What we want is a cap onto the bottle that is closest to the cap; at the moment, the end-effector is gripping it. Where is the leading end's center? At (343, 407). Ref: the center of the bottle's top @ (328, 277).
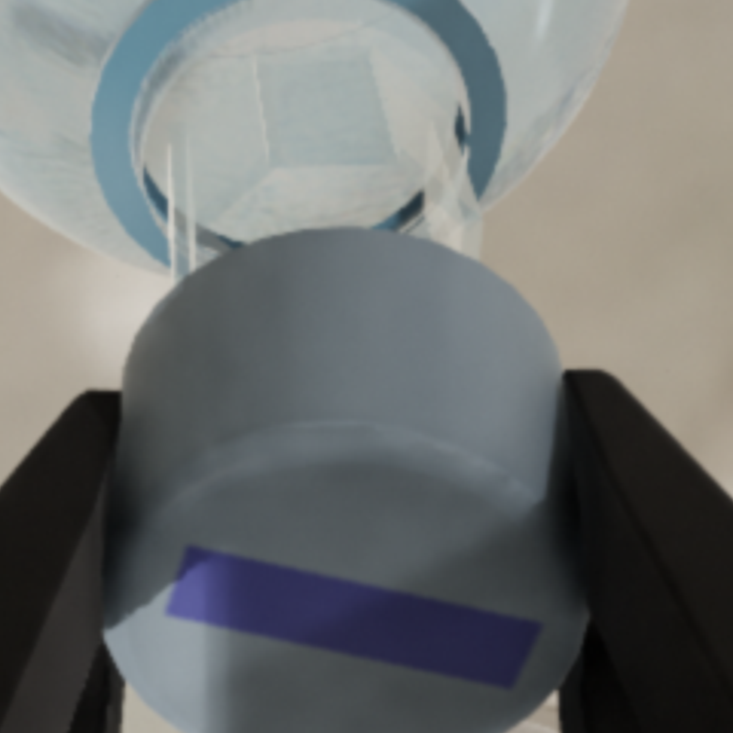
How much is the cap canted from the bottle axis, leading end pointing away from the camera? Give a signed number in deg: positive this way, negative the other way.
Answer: 0

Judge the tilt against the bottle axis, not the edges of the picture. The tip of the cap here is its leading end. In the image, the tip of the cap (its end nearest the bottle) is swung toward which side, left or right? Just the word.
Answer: right

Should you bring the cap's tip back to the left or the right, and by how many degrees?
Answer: The left, 7°

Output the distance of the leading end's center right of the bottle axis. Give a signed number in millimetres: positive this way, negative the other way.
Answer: -0.6

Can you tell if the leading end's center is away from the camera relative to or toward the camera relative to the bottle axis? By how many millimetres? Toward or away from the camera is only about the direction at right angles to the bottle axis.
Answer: away, 2.0 mm

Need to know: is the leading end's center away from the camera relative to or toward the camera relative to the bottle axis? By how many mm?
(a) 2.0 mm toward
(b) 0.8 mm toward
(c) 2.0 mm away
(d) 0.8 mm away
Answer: c
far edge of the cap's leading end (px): (372, 566)
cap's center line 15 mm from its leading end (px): (343, 591)
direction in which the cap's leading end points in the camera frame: [0.01, -0.47, 0.88]

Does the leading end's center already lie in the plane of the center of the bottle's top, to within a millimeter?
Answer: no
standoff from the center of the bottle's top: 11.0 mm
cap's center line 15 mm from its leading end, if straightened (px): (375, 586)
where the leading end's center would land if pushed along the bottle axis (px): (324, 301)
